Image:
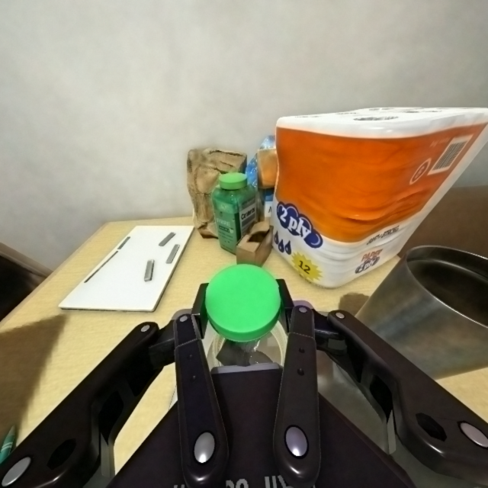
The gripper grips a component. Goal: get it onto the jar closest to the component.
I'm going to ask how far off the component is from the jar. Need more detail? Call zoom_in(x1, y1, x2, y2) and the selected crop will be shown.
zoom_in(160, 210, 410, 460)
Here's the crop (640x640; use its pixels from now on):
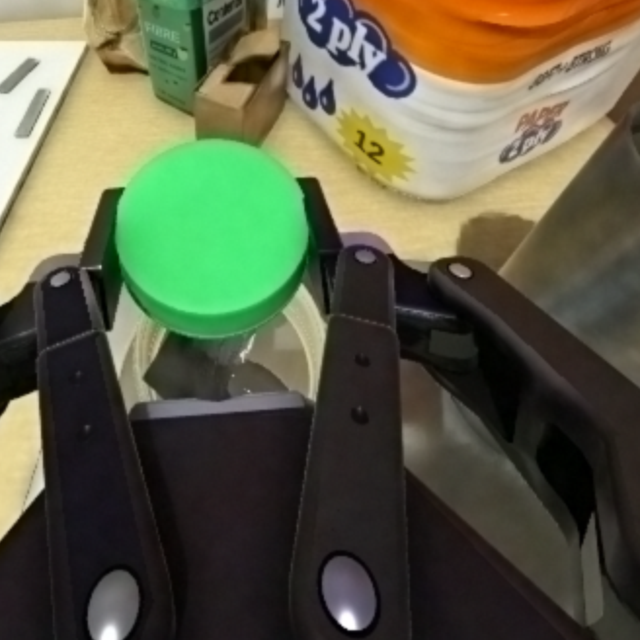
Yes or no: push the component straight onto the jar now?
No. Move the component 4 mm right and 27 mm towards the camera. Then slide it straight on.
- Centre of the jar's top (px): (230, 335)
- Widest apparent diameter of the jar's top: 216 px
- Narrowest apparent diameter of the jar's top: 190 px
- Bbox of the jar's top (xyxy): [135, 246, 326, 460]
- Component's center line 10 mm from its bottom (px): (211, 217)
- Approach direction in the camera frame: [0.03, 0.76, 0.65]
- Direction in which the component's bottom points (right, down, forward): [0.03, 0.76, 0.65]
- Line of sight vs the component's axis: 30 degrees
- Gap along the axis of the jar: 5 mm
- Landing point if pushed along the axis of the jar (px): (213, 243)
